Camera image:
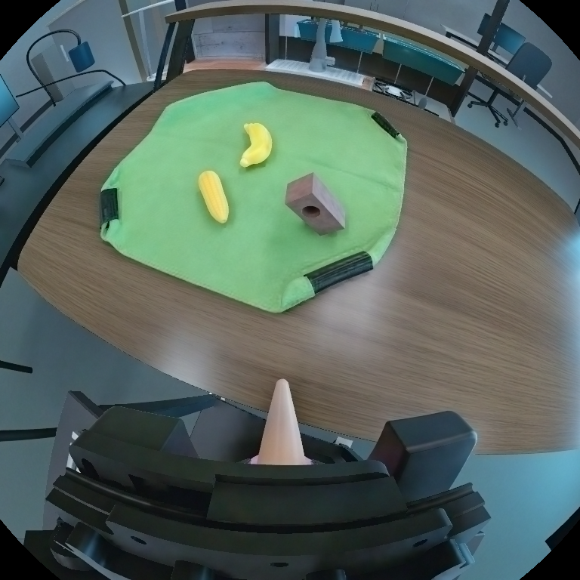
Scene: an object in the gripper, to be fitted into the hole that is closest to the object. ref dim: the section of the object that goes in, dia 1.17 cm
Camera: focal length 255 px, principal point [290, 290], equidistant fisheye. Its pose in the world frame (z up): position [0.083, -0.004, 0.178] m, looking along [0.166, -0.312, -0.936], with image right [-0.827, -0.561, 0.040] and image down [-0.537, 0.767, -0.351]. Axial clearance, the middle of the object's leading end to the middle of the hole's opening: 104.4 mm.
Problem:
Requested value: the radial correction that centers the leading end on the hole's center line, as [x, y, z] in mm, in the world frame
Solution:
[-7.1, -3.9, -0.2]
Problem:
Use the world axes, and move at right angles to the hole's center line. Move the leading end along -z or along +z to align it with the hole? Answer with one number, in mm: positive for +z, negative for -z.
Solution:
-0.2
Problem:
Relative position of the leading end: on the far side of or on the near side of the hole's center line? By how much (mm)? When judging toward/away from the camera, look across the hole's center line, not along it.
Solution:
0.5 mm to the near side
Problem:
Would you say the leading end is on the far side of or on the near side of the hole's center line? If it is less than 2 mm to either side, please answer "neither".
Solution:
neither
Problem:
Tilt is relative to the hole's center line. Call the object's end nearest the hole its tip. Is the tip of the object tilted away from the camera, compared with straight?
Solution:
No
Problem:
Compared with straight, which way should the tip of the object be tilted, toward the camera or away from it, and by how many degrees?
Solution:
Away from the camera, 16°
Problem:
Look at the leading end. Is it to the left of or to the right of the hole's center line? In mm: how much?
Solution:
8.1 mm left
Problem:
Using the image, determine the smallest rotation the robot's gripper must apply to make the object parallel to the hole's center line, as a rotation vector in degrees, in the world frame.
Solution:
[13, 7, -4]
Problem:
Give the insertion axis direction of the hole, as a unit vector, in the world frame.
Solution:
[0.48, -0.88, 0.00]
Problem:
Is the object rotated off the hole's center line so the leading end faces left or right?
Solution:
left
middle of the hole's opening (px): [311, 211]
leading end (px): [282, 379]
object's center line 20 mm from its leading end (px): [281, 414]
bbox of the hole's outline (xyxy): [301, 205, 320, 217]
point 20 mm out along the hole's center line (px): [309, 237]
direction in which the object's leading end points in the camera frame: [0.02, -1.00, 0.09]
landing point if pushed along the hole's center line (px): [298, 210]
